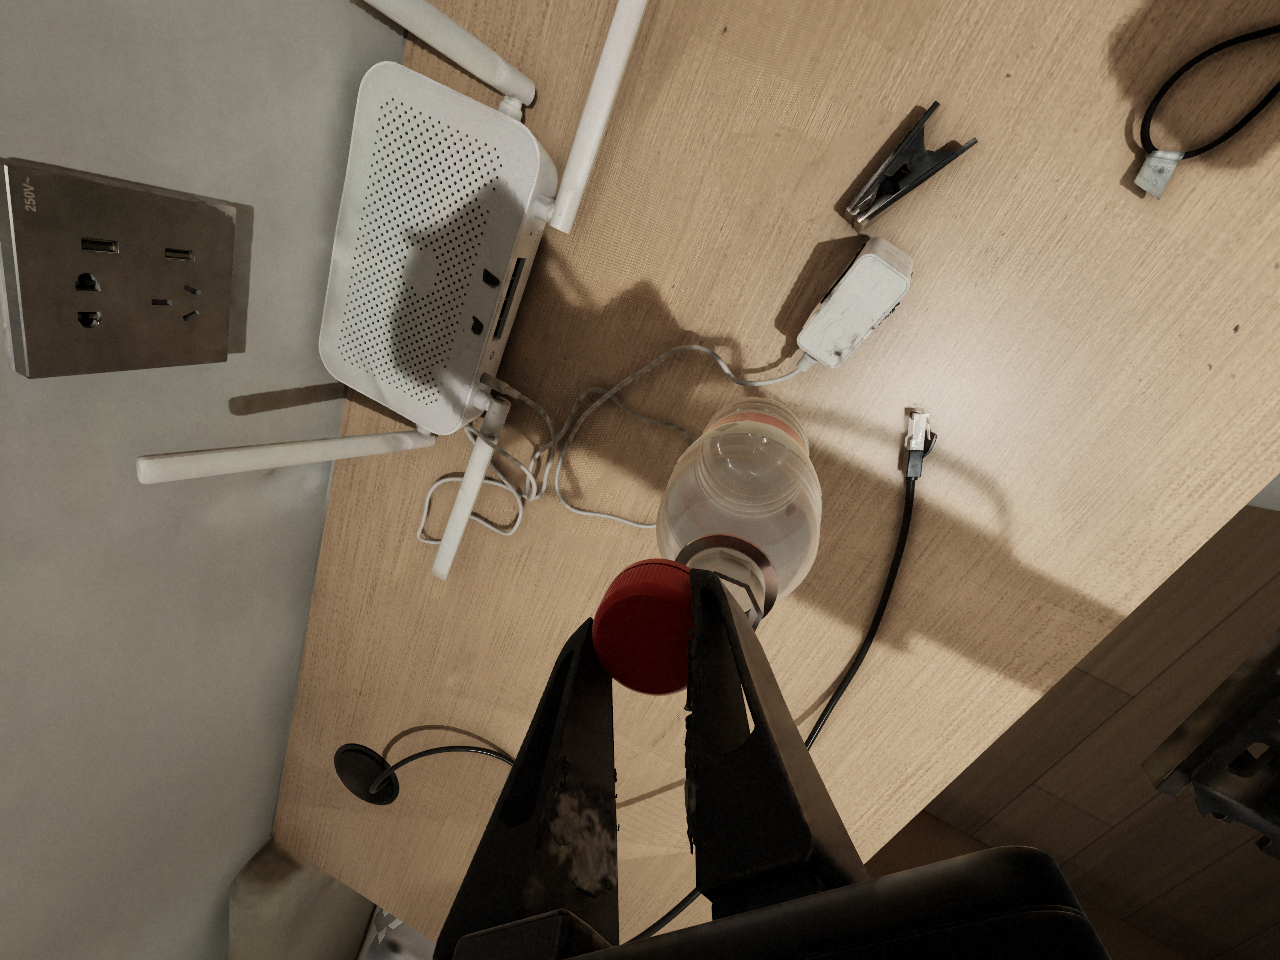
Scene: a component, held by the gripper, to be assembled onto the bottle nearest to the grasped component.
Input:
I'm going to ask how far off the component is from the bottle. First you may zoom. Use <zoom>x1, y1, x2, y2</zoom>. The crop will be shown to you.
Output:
<zoom>520, 410, 810, 700</zoom>
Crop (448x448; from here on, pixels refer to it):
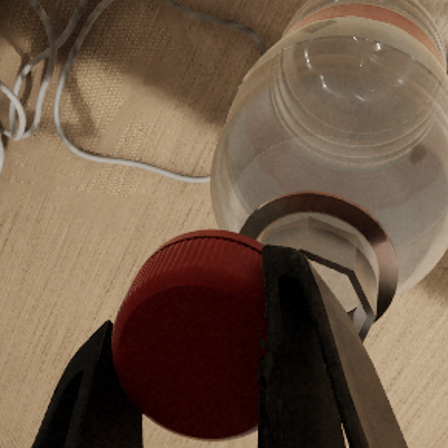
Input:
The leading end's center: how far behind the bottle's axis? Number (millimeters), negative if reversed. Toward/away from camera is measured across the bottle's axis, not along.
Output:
-1
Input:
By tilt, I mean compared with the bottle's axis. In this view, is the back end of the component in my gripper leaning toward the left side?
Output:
No
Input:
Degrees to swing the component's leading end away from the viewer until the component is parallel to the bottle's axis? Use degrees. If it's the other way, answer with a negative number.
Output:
-6.2
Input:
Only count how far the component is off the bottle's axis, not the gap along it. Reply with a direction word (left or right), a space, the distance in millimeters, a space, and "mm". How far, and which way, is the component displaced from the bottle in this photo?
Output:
left 14 mm
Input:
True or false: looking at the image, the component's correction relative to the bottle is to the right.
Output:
True
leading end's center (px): (217, 311)
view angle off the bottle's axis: 33.5 degrees
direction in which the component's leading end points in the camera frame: [0.21, -0.22, 0.95]
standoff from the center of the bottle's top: 10 mm
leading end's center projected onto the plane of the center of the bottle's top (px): (230, 281)
